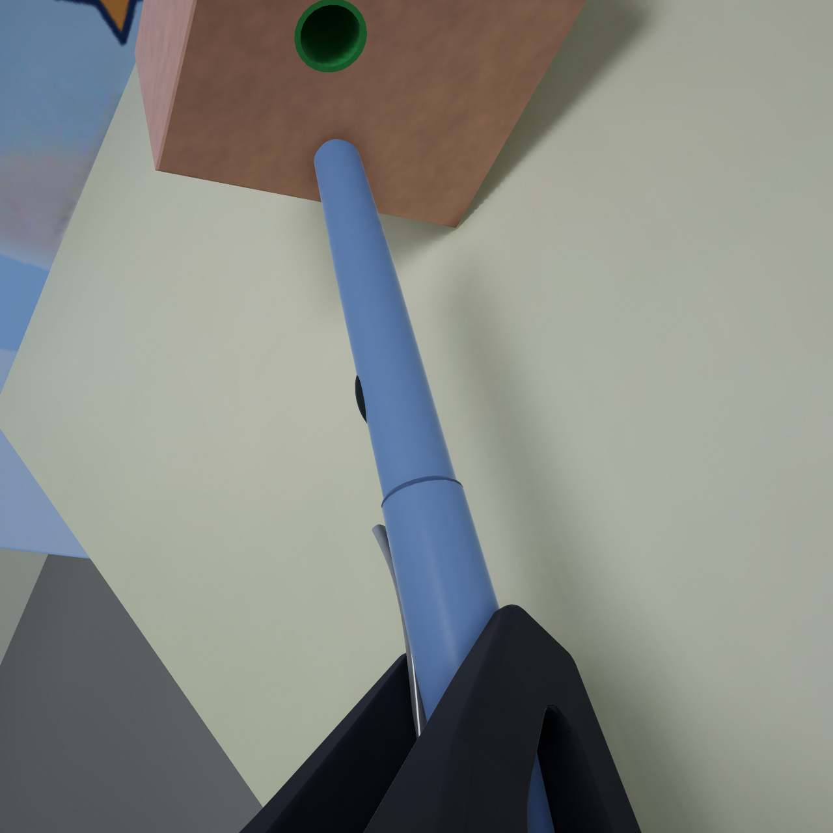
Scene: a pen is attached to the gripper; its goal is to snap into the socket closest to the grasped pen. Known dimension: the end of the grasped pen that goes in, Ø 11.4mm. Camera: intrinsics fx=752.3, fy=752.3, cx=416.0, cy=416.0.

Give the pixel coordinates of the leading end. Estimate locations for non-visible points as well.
(335, 154)

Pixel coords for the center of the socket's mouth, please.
(331, 36)

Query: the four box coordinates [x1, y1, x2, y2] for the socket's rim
[300, 4, 361, 66]

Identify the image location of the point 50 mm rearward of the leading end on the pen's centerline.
(379, 329)

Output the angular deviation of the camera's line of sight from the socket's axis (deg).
30°

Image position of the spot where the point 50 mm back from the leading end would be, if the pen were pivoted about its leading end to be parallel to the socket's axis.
(401, 317)

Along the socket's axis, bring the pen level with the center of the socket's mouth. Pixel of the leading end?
(316, 106)

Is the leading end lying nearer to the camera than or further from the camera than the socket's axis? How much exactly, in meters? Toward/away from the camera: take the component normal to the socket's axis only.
Further, 0.0134 m

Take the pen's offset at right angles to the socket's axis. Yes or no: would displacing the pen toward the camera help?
Yes

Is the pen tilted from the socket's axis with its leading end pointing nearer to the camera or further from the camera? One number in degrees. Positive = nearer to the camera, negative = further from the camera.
1

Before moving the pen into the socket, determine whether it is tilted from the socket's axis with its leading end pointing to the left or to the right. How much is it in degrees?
Right, 5°

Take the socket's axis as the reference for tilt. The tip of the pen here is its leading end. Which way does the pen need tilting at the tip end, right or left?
Left

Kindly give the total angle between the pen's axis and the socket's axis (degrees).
5°
